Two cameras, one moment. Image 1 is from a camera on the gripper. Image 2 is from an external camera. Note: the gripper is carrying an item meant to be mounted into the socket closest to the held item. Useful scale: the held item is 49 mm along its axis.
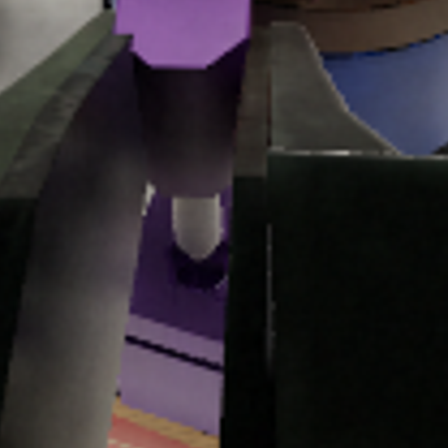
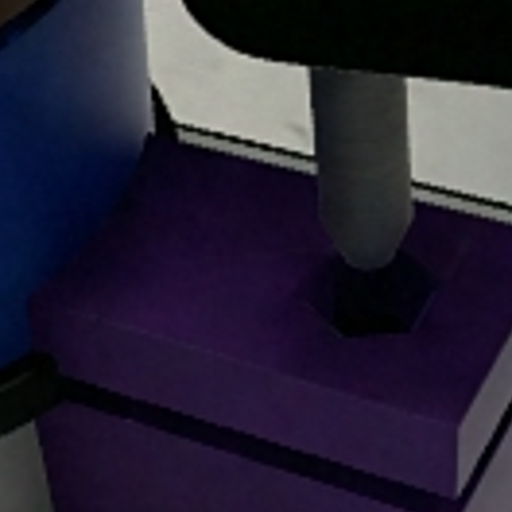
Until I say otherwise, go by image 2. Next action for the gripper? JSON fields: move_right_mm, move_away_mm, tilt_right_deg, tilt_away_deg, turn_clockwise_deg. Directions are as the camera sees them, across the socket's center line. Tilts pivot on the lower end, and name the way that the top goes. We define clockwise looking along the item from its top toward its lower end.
{"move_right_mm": 0.0, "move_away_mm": 0.2, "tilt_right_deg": 2, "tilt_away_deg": 1, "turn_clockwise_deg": 0}
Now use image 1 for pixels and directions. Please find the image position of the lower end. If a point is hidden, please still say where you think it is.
[199, 249]
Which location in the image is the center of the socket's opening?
[201, 261]
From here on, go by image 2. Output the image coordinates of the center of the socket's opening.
[369, 288]
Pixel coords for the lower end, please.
[368, 256]
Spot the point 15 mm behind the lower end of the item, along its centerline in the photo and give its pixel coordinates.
[358, 93]
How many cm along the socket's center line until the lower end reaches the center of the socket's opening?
0.3 cm
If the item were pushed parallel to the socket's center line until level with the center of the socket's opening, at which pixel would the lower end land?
[369, 290]
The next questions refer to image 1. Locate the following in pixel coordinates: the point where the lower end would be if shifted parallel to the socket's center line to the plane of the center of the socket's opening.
[199, 261]
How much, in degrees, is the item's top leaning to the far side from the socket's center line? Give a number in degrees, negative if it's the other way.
2
